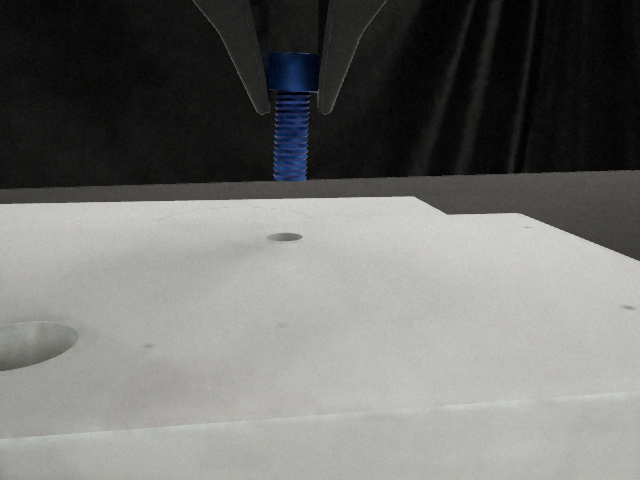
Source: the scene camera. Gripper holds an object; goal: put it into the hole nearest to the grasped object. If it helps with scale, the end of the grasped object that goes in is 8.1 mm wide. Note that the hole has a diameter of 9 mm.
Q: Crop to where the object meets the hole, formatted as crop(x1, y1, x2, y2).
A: crop(170, 0, 480, 310)
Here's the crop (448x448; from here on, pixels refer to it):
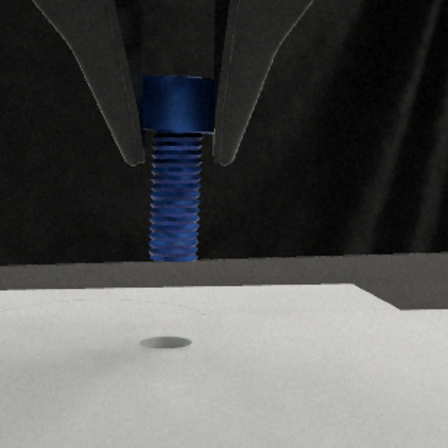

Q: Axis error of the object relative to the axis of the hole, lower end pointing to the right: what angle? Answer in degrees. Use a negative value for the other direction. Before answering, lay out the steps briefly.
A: Lower end at (172, 258)
20 mm back along its center line: (178, 132)
If it were straight, that would be at (172, 132)
The difference has a component of 5.7 px to the right
At about 6.33 px/mm, that's 5.7 / 6.33 = 0.9 mm
Its upper end leans asin(0.9 / 20) = 3° that way, so its lower end points to the left
Final answer: -3

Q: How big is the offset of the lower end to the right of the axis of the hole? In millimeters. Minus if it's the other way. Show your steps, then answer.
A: Lower end at (172, 258), hole at (165, 341)
Gap along the axis ≈ 15.2 mm
Pushed straight in, it lands at (173, 348)
Its miss has a component of 7.8 px to the right
Scale that way ≈ 5.84 px/mm
Offset = 7.8 / 5.84 = 1.3 mm
Final answer: +1.3

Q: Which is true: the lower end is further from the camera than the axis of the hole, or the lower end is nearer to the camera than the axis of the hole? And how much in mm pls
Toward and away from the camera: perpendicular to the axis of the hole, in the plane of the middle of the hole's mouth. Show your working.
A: Lower end at (172, 258), hole at (165, 341)
Gap along the axis ≈ 15.2 mm
Pushed straight in, it lands at (173, 348)
Its miss has a component of 6.4 px nearer to the camera
Scale that way ≈ 1.4 px/mm
Offset = 6.4 / 1.4 = 4.6 mm
Final answer: 4.6 mm nearer

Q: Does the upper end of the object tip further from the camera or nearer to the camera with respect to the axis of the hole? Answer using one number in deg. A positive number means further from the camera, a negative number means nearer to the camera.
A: -1

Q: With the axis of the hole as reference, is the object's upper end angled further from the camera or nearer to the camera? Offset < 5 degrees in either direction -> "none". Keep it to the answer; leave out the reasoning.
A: none
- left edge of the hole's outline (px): (139, 342)
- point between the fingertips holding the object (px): (176, 133)
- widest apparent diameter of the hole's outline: 52 px
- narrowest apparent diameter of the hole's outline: 12 px
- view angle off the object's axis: 82 degrees
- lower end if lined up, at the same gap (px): (164, 254)
